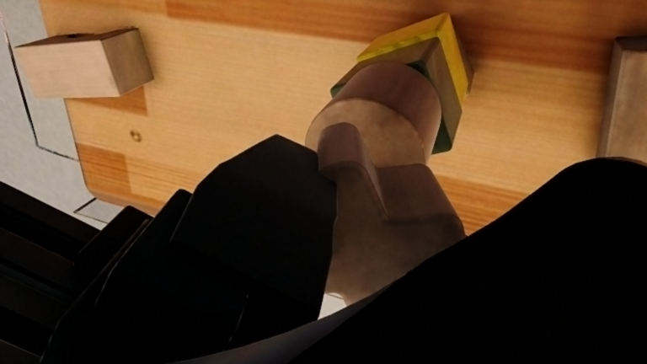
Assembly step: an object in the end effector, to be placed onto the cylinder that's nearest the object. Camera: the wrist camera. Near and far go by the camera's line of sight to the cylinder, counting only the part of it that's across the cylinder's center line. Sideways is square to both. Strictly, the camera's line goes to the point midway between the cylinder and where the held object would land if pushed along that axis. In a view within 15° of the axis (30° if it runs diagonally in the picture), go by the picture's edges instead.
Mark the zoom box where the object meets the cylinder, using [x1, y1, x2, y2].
[220, 10, 500, 290]
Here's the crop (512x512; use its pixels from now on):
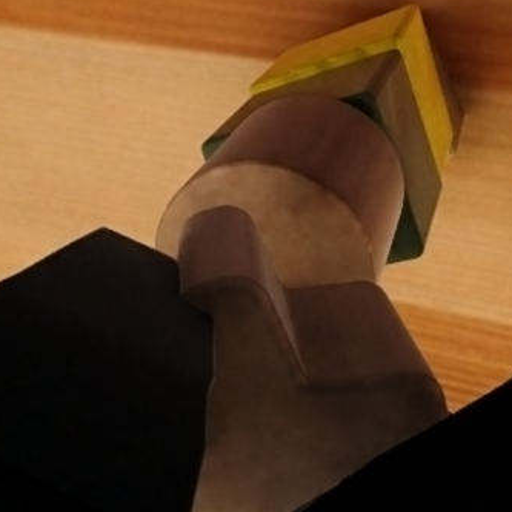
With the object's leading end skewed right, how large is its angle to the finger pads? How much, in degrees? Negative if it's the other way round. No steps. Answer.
0
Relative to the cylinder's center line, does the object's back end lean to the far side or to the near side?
Near side
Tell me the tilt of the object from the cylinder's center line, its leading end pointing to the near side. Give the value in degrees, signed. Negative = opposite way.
-17
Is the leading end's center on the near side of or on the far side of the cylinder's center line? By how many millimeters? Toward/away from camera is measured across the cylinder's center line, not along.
1 mm to the far side
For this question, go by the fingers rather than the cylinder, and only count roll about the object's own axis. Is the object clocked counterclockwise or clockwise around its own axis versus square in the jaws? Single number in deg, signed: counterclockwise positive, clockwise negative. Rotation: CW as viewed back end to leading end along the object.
1
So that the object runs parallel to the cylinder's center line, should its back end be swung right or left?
Left
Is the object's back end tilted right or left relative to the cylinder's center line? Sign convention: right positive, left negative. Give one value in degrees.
13
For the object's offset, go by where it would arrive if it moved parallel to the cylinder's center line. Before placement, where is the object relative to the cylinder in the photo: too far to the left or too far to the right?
It's too far to the right.
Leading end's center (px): (248, 344)
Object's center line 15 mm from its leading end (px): (255, 406)
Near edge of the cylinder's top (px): (313, 178)
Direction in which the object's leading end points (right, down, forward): [0.02, -0.36, 0.93]
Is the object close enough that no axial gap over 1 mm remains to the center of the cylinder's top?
No
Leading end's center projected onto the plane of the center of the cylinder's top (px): (278, 288)
